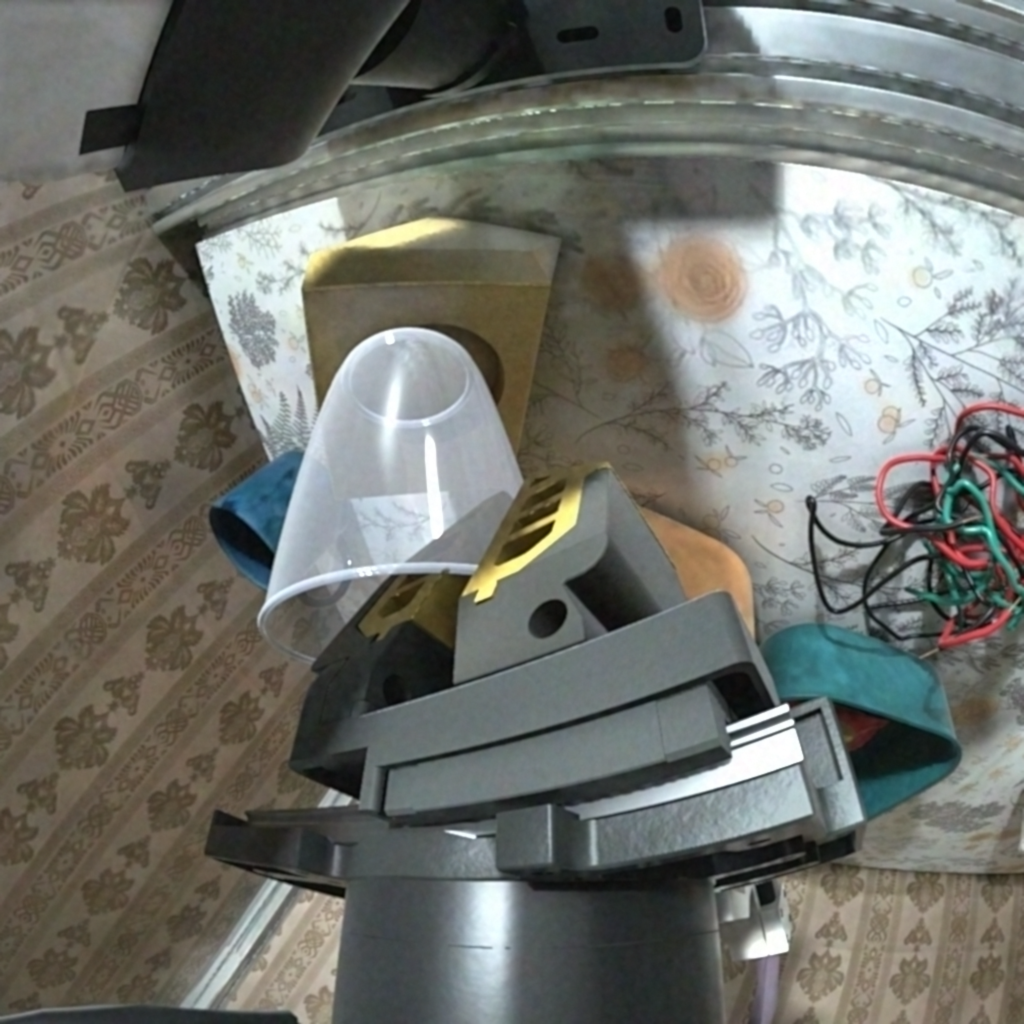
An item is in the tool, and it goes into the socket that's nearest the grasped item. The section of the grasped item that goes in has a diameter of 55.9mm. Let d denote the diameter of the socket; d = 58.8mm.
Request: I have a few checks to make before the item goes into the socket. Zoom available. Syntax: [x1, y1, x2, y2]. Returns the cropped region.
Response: [130, 150, 630, 650]
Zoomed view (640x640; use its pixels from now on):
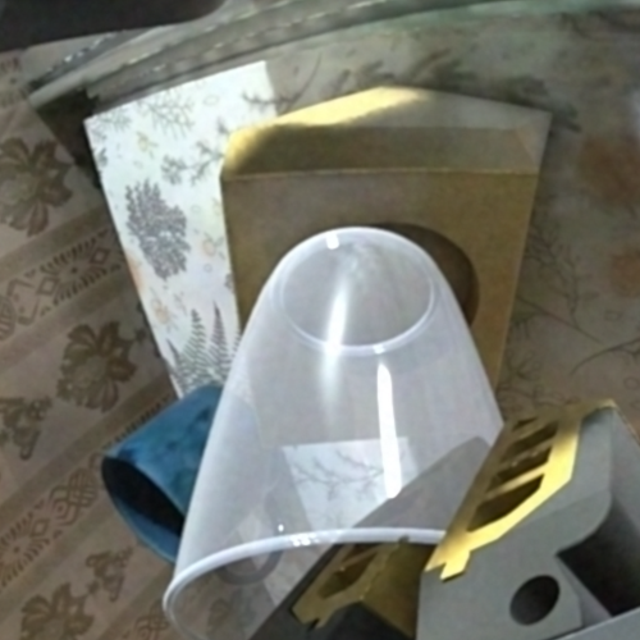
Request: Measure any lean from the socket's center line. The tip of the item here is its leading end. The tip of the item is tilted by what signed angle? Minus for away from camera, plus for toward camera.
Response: +6°
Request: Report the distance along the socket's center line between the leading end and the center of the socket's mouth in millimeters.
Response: 4.2 mm
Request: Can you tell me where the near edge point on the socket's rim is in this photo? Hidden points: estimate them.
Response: [375, 222]
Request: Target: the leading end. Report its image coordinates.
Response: [356, 294]
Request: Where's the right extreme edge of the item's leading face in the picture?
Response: [442, 287]
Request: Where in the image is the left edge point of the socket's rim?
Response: [287, 319]
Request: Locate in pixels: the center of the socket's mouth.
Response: [383, 305]
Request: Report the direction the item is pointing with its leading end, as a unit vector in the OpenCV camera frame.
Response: [-0.13, -0.85, 0.52]
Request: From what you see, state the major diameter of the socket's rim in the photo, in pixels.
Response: 196
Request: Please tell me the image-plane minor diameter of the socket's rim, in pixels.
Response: 152
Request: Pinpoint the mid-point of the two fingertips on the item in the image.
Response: [509, 445]
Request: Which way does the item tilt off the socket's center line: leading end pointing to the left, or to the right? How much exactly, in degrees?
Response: 4 deg right
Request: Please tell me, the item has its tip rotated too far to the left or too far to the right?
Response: Too far to the right.
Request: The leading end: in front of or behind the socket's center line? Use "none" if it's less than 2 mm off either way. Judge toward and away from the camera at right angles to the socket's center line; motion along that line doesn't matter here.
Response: in front
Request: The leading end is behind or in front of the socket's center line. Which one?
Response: in front
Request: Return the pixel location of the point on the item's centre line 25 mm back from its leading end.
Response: [356, 359]
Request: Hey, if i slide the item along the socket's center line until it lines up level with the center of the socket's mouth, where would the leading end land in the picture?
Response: [355, 285]
